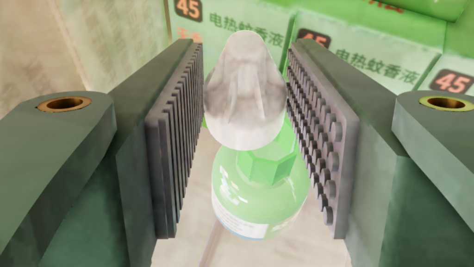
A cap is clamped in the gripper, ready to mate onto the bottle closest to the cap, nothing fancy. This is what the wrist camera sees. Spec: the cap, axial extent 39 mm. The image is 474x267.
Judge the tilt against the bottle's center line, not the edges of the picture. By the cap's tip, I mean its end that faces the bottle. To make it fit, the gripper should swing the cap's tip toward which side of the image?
Left
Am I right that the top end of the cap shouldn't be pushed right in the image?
No
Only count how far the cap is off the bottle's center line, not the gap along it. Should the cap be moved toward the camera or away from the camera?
toward the camera
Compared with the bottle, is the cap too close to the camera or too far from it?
Too far
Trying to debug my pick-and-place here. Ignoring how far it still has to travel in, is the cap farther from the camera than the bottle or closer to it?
Farther
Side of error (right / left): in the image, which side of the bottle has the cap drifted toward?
Left
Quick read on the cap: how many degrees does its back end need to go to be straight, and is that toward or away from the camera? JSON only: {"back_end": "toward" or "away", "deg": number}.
{"back_end": "away", "deg": 9.3}
